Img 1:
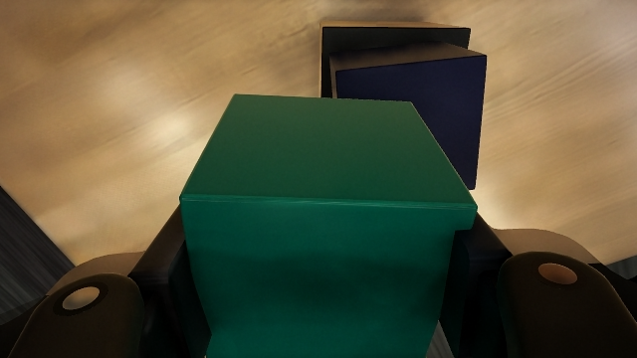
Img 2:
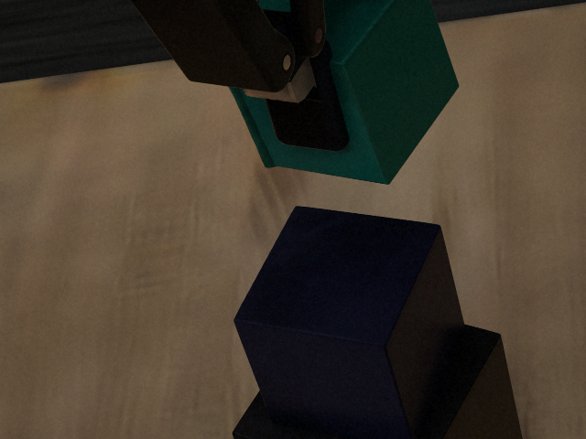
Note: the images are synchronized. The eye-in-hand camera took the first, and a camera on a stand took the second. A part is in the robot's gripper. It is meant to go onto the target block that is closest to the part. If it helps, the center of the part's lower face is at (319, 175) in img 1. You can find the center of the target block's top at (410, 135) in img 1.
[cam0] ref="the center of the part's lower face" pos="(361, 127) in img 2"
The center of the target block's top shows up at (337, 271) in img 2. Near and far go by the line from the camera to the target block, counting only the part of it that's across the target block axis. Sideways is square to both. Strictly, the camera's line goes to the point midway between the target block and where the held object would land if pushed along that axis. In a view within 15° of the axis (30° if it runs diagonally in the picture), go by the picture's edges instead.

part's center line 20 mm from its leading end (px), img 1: (321, 219)
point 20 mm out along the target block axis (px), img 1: (427, 156)
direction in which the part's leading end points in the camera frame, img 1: [-0.02, -0.53, 0.85]
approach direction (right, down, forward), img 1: [-0.02, -0.43, 0.90]
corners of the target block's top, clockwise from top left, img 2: (294, 203), (442, 222), (385, 346), (230, 320)
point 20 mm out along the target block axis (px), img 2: (323, 224)
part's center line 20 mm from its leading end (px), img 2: (340, 75)
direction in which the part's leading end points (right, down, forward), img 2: [0.32, 0.72, 0.62]
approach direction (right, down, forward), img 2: [0.23, 0.70, 0.68]
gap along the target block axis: 29 mm
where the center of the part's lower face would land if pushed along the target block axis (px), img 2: (379, 196)
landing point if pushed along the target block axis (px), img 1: (318, 140)

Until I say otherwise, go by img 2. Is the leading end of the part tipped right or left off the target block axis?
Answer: right

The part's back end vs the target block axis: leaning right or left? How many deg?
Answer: 5° left

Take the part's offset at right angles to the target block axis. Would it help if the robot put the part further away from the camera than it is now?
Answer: No

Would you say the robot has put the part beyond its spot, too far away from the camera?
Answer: Yes

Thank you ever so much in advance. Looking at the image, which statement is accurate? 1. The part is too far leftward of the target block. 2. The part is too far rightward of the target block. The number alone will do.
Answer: 2

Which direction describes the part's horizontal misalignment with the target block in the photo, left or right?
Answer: Right

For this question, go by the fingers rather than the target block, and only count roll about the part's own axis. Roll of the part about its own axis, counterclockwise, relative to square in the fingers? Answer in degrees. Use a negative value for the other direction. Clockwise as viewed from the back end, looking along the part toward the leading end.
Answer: -7

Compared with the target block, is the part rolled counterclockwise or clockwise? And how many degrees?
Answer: 9° clockwise

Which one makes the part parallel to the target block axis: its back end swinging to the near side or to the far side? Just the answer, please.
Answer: near side
